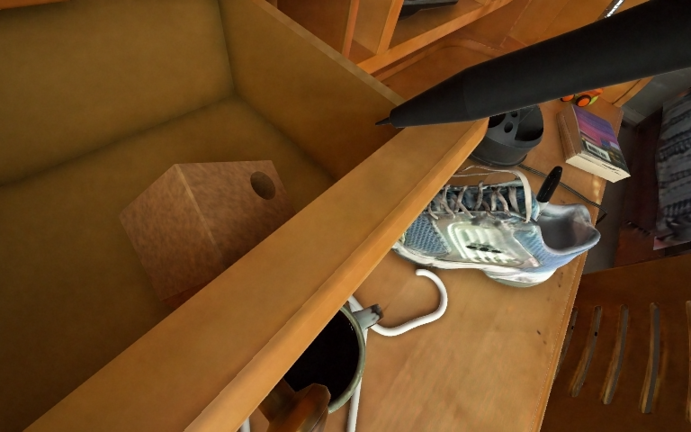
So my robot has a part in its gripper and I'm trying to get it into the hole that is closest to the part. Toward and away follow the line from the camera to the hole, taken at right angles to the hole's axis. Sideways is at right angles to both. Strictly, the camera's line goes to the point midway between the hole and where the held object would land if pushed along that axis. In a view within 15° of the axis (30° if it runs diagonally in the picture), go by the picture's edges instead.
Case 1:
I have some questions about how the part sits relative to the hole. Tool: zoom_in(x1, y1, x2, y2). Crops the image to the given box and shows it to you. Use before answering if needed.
zoom_in(200, 0, 590, 390)
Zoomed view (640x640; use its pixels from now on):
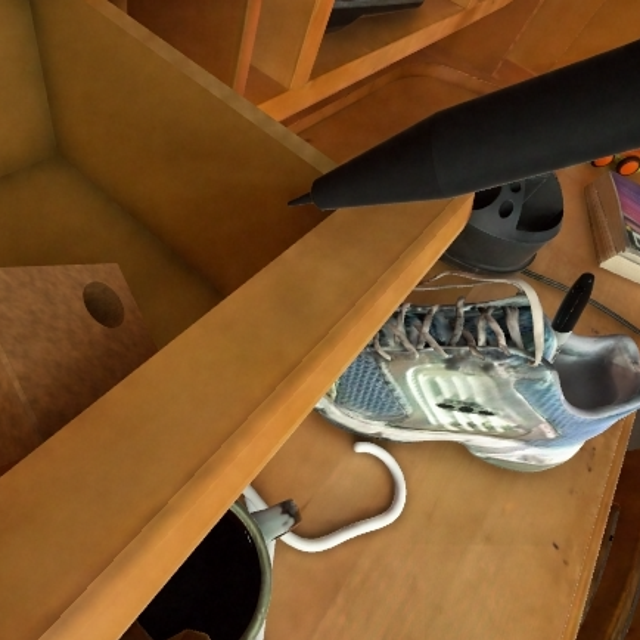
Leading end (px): [287, 204]
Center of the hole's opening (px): [104, 304]
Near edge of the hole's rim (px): [89, 313]
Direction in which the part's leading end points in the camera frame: [-0.75, 0.03, 0.66]
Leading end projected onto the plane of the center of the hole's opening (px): [100, 318]
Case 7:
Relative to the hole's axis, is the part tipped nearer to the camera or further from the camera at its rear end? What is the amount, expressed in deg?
Nearer, 20°
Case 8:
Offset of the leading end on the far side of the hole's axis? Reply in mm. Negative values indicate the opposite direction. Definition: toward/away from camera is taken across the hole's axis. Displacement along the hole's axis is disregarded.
-3.2
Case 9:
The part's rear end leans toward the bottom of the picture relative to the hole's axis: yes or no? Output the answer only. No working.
Yes
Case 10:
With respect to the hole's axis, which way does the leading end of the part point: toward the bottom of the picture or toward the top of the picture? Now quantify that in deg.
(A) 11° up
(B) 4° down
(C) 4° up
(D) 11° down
A
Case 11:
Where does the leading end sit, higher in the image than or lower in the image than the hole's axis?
Lower
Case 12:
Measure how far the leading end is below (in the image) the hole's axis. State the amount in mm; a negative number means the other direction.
1.6
